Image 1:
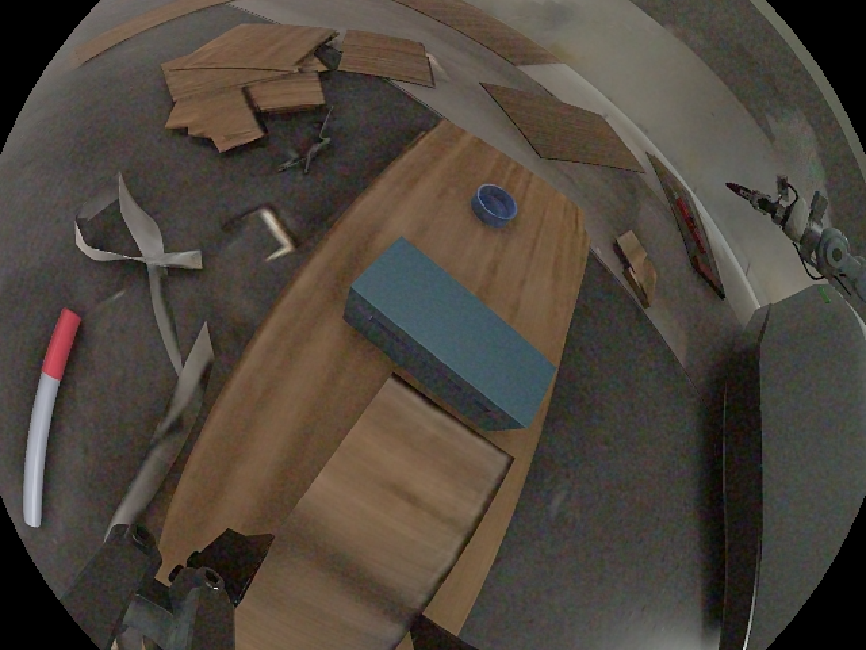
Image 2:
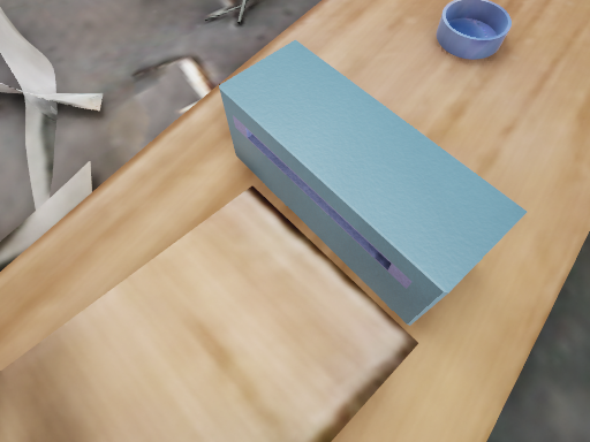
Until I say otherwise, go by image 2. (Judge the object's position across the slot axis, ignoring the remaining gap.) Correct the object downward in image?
No

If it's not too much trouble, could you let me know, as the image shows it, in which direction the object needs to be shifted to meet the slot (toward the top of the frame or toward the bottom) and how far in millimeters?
Toward the top of the frame, 16.8 mm

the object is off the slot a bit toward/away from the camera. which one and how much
toward, 10.9 mm

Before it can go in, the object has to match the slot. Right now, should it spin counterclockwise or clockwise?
clockwise
